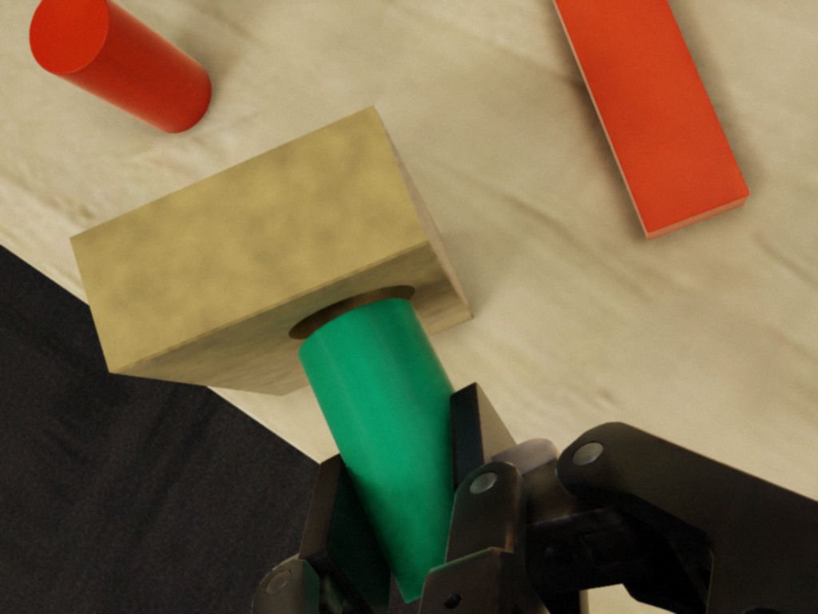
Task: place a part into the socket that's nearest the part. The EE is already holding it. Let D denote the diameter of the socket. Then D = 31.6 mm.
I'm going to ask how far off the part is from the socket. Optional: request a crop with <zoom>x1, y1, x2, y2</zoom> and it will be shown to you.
<zoom>170, 190, 560, 580</zoom>
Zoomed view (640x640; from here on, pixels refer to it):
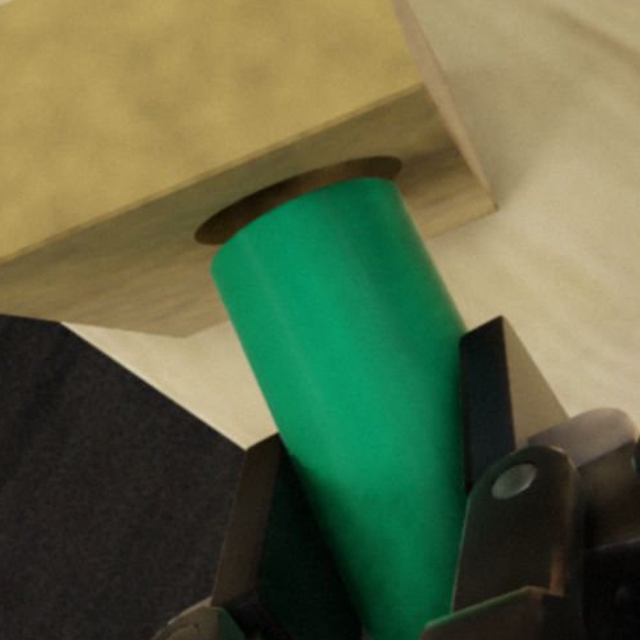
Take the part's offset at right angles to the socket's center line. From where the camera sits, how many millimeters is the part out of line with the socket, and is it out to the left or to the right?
1 mm, to the left
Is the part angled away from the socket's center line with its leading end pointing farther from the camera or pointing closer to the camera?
farther
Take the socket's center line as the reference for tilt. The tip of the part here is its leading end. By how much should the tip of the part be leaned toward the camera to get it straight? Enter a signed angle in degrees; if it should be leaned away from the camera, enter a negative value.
7°
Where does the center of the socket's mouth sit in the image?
[299, 202]
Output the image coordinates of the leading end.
[304, 230]
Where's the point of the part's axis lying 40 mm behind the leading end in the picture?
[424, 488]
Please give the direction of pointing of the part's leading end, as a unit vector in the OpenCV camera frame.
[-0.42, -0.85, 0.32]
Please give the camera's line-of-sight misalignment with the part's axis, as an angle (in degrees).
71°
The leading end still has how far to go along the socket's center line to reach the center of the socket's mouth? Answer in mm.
4 mm
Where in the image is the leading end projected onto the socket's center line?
[309, 228]
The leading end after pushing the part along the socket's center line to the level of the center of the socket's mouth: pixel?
[295, 204]
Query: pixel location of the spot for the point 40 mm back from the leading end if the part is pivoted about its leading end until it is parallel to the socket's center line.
[403, 500]
